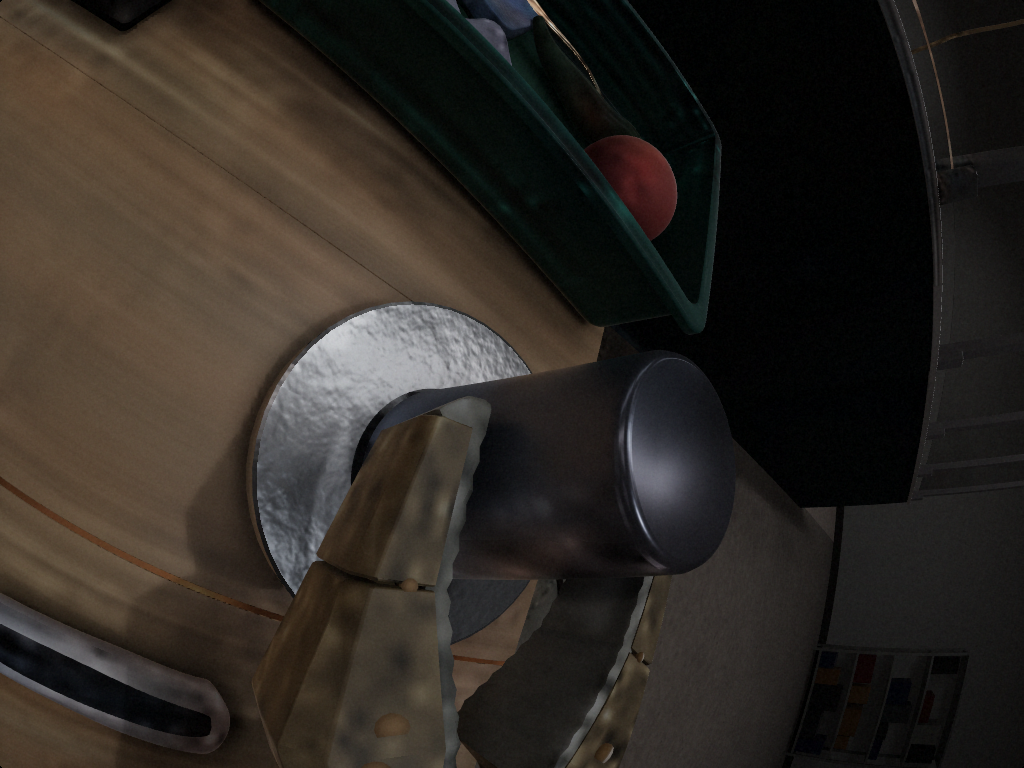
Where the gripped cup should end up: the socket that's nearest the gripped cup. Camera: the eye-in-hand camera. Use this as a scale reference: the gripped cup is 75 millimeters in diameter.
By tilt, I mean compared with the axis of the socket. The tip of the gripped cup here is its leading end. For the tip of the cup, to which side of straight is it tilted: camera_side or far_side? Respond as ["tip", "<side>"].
["tip", "far_side"]

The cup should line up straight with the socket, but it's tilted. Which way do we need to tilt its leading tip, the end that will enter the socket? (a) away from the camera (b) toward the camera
b

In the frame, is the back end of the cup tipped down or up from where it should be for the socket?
up

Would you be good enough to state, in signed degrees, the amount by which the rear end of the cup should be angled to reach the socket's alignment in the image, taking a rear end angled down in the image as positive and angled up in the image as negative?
+5°
